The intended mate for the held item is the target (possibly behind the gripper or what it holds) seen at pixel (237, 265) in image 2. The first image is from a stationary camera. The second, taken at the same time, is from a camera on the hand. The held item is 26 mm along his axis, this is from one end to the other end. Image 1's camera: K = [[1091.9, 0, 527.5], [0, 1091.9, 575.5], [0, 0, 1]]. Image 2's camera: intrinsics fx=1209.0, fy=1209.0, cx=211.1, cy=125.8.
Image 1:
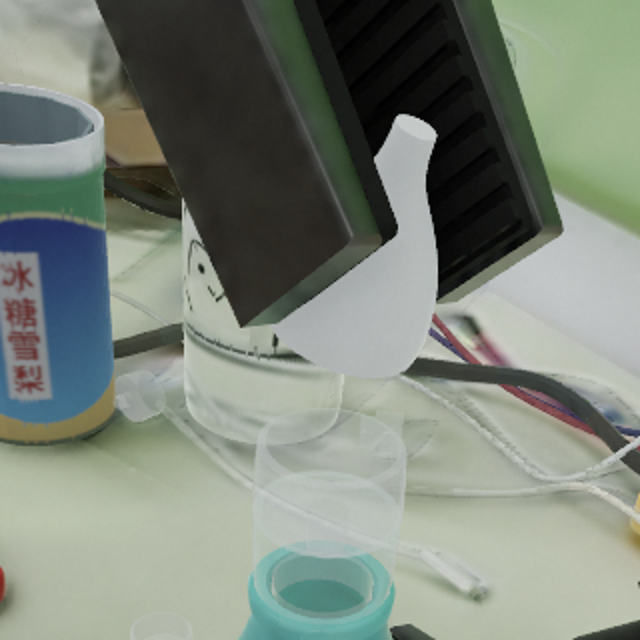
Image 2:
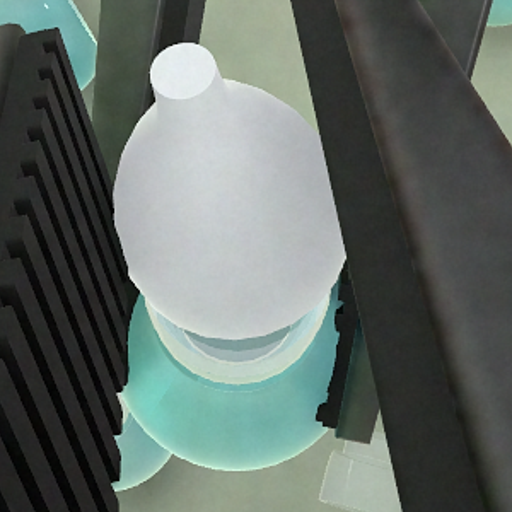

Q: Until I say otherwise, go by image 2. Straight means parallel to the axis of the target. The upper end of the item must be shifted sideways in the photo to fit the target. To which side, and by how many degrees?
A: Right, 8°
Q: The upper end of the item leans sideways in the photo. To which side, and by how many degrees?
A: Left, 8°
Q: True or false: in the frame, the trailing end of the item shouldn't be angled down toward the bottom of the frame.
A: False
